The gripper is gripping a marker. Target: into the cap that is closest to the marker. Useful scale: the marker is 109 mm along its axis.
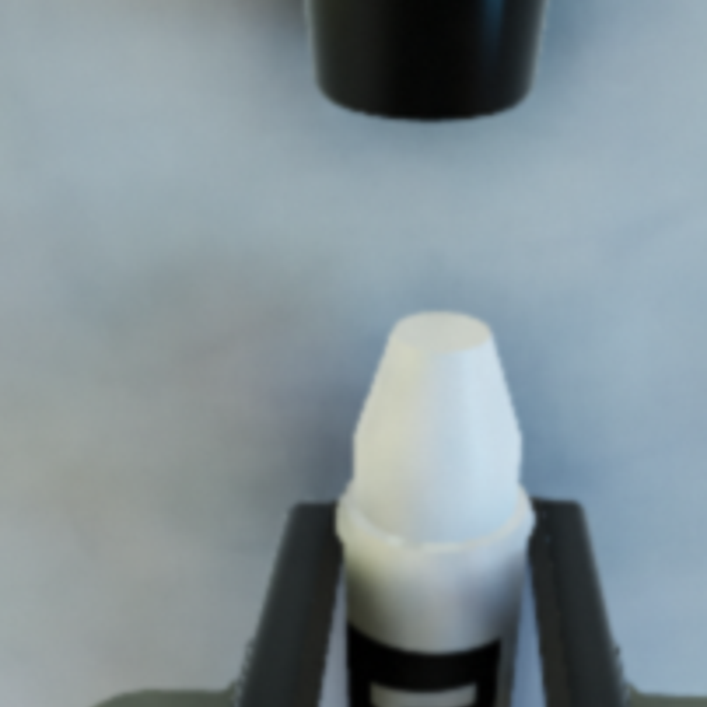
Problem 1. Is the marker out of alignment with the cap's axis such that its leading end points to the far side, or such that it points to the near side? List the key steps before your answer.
Leading end at [441, 331]
30 mm back along its center line: [431, 616]
If it were straight, that would be at [431, 581]
The difference has a component of 37.8 px to the near side
At about 7.53 px/mm, that's 37.8 / 7.53 = 5.0 mm
Its back end leans asin(5.0 / 30) = 10° that way, so its leading end points to the far side
So: Far side
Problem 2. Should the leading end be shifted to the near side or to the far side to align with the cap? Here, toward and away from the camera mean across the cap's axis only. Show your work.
Leading end at [441, 331], cap at [424, 81]
Gap along the axis ≈ 20.5 mm
Pushed straight in, it lands at [451, 96]
Its miss has a component of 14.7 px to the near side
Scale that way ≈ 4.69 px/mm
Offset = 14.7 / 4.69 = 3.1 mm
So: Far side
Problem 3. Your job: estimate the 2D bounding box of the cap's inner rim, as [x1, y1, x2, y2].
[325, 50, 522, 117]
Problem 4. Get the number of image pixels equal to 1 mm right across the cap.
13.4
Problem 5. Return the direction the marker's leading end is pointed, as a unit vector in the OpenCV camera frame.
[0.03, -0.87, -0.50]
